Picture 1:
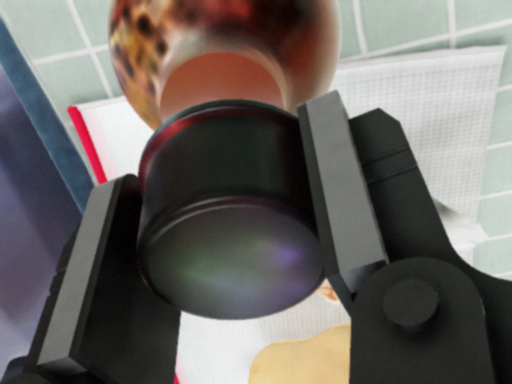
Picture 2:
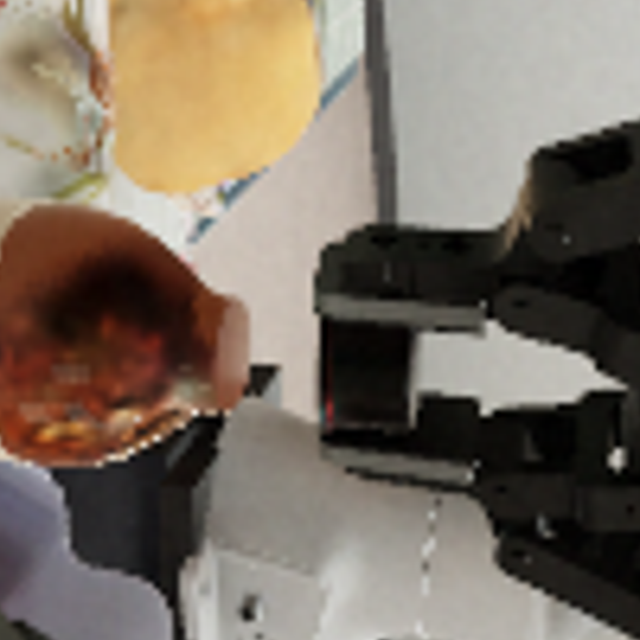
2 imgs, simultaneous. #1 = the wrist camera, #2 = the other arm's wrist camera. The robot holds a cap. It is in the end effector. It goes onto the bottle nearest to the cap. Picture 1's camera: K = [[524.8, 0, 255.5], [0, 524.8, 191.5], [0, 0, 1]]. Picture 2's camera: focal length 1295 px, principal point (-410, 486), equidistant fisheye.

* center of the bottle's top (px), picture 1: (222, 112)
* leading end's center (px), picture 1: (233, 177)
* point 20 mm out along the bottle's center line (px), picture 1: (219, 163)
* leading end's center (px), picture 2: (326, 354)
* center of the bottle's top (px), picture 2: (234, 355)
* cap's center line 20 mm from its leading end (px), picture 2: (413, 361)
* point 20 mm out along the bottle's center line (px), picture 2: (315, 365)
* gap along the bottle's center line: 22.0 mm
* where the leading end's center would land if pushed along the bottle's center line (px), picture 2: (236, 342)
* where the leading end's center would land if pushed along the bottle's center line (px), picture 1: (234, 119)

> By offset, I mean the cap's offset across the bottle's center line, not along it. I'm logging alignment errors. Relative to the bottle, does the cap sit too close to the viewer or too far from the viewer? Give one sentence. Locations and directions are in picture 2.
It sits too far from the viewer.

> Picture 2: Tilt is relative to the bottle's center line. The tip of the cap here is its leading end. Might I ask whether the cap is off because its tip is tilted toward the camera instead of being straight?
Yes

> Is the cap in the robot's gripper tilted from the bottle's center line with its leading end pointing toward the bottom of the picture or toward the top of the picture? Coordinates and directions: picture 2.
down

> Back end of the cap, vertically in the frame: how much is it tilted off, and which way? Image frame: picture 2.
3°, up

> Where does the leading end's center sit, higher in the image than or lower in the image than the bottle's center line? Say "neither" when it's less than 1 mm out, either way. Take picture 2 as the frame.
higher

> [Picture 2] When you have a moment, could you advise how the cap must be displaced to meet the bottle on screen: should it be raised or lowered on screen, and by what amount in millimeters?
Lowered, 2.9 mm
